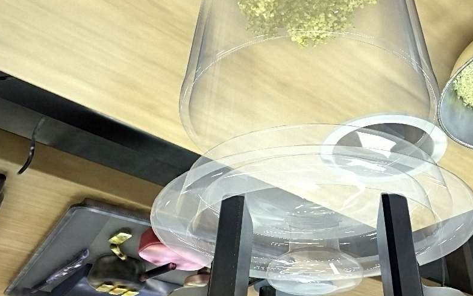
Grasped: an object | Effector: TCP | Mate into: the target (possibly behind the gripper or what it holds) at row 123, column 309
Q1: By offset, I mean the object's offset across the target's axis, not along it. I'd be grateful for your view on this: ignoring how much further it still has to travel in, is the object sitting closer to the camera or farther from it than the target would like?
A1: closer
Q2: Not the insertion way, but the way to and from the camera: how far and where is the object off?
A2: 1 mm too close to the camera
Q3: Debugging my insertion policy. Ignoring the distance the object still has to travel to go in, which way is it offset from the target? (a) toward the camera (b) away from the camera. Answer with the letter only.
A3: a
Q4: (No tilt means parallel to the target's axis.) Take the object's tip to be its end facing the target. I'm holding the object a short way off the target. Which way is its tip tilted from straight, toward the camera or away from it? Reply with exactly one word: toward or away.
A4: toward
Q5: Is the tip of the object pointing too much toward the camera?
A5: Yes
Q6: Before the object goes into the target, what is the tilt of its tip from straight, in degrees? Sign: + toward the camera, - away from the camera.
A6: +3°
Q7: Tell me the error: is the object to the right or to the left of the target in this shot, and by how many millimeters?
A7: To the right, 1 millimeter
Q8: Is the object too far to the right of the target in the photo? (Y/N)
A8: Y
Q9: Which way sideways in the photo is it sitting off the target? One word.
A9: right
